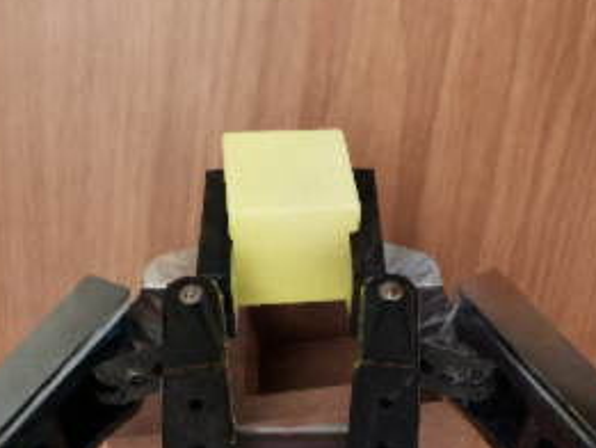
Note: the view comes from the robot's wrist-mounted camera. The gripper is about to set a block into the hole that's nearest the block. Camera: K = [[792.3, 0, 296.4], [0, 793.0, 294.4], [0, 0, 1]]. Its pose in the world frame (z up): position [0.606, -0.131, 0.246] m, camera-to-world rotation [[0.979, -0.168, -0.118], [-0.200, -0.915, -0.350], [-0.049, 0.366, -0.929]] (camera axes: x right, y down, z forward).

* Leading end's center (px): (288, 261)
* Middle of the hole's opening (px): (303, 342)
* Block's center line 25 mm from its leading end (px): (290, 181)
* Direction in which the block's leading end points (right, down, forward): [-0.03, 0.69, 0.72]
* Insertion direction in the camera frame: [0.17, 0.71, 0.68]
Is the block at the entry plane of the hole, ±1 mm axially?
No
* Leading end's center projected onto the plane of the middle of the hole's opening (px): (302, 323)
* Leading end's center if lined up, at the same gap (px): (288, 280)
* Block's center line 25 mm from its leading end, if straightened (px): (269, 180)
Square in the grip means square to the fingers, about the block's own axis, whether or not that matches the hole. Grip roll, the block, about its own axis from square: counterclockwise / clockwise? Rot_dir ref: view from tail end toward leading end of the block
Counterclockwise
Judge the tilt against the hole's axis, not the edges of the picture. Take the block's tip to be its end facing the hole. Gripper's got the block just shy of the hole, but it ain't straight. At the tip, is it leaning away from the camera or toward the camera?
Away
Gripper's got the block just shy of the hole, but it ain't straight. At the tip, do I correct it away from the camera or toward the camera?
Toward
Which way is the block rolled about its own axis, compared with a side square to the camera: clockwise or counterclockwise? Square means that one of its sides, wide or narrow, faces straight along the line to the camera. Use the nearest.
Counterclockwise
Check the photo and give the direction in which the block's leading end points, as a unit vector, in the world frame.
[-0.23, -0.88, -0.41]
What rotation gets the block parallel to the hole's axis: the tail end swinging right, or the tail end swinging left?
Left
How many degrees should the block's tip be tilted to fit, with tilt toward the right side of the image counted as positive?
10.8°
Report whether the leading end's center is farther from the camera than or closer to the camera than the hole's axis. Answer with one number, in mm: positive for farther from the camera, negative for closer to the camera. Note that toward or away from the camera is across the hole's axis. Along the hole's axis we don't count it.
7.0
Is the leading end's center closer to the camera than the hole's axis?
No
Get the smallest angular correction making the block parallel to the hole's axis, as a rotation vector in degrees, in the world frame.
[-3, -4, 10]
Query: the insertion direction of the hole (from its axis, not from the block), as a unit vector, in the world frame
[-0.04, -0.92, -0.38]
